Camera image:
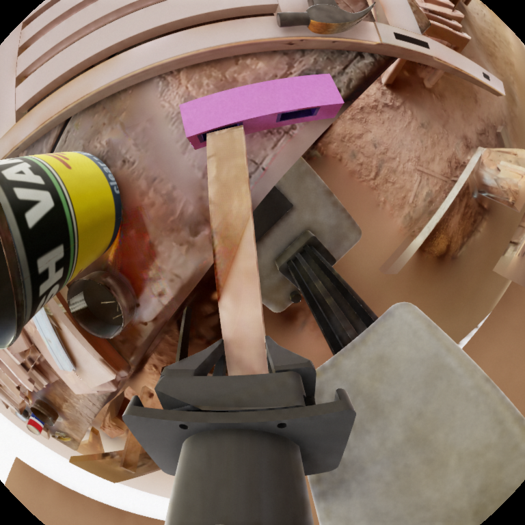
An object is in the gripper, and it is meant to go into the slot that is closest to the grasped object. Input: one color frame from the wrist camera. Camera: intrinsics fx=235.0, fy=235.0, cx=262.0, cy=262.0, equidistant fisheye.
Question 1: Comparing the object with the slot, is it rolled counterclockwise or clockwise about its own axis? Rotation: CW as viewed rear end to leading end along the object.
Counterclockwise
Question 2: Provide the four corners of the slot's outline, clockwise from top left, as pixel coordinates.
(200, 134), (238, 123), (239, 130), (204, 141)
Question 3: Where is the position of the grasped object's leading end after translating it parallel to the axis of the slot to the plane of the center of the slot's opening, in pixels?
(224, 129)
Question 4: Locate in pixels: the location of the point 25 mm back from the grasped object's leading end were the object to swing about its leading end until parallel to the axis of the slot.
(232, 155)
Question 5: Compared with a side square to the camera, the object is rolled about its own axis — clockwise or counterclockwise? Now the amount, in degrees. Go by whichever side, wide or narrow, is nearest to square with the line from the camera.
11.9° counterclockwise
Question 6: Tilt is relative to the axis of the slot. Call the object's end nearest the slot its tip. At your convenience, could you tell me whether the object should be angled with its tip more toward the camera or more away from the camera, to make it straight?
Toward
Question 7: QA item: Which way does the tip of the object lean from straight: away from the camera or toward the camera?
The tip leans 7.8° away from the camera.
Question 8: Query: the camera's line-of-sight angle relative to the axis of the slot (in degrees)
61.9
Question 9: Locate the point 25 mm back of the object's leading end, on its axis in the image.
(227, 154)
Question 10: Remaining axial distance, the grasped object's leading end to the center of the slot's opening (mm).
3.2 mm
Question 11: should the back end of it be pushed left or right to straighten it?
right
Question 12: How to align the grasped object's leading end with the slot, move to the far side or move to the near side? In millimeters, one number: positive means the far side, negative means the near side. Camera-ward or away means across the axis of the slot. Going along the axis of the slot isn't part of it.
+3.8
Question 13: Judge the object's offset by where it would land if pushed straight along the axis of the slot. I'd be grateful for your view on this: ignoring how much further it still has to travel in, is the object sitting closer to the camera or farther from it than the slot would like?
closer
